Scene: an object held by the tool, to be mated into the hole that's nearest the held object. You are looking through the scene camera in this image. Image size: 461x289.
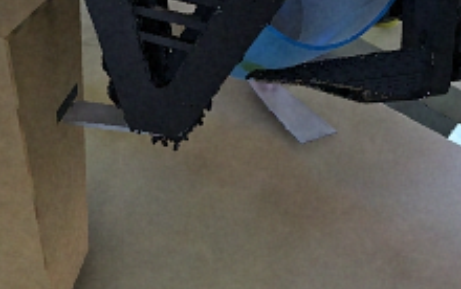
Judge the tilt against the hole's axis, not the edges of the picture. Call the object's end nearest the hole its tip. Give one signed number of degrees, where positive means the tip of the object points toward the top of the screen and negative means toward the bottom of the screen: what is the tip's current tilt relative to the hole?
-6

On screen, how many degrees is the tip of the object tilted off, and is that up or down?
6°, down

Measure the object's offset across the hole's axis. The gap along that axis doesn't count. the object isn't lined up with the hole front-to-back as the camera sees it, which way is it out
forward, toward the camera

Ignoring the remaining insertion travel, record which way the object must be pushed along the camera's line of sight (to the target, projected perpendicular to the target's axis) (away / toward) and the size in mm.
Away, 5 mm

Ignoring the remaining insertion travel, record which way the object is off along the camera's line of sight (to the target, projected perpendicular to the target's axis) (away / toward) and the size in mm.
Toward, 5 mm

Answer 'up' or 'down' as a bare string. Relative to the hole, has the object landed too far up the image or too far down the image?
down
